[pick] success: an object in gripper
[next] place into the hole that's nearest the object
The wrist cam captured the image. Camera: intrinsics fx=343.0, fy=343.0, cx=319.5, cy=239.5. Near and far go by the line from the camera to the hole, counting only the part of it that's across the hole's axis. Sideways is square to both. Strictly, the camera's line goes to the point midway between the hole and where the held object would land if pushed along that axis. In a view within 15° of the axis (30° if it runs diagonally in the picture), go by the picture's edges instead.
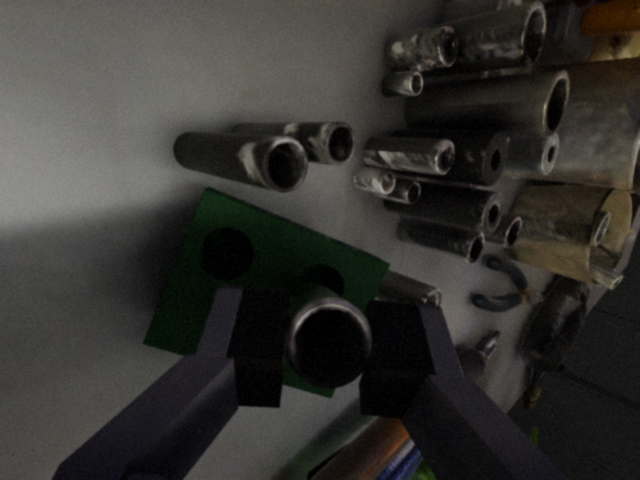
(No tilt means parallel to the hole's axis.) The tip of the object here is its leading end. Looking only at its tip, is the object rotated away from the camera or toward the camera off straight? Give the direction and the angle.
Away from the camera, 15°
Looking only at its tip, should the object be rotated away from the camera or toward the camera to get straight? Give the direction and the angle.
Toward the camera, 15°
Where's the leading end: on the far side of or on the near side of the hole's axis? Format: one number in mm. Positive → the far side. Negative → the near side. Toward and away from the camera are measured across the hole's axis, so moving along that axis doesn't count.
3.2
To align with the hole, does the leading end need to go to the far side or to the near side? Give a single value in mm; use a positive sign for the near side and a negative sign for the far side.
3.2
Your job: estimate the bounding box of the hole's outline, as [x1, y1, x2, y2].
[294, 264, 344, 313]
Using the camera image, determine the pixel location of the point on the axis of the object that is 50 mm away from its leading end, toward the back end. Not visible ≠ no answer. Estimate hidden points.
[324, 331]
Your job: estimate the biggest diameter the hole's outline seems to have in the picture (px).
51 px
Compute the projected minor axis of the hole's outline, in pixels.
48 px
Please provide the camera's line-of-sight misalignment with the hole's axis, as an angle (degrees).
20 degrees
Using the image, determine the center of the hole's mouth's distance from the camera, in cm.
13.0 cm
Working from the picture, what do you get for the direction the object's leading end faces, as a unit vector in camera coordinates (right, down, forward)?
[-0.07, 0.08, 0.99]
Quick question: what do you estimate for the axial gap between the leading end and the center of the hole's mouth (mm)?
2.6 mm
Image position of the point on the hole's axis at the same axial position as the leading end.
[321, 291]
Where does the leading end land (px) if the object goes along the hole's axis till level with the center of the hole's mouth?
[311, 303]
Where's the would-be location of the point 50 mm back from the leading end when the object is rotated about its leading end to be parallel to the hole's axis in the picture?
[352, 379]
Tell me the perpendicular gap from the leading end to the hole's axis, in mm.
6.4 mm
